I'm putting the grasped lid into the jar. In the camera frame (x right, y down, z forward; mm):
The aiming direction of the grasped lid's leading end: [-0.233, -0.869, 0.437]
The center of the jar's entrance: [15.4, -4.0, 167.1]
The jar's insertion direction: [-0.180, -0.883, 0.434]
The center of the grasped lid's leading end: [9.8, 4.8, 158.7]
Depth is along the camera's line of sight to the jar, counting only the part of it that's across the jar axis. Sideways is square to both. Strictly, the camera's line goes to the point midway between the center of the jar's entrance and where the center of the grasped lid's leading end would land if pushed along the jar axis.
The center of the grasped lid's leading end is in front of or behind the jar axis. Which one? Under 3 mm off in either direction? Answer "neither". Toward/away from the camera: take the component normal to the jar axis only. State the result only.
In front
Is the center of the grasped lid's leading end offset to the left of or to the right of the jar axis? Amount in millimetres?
Left, 6.9 mm
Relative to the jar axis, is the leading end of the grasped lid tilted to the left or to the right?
Left
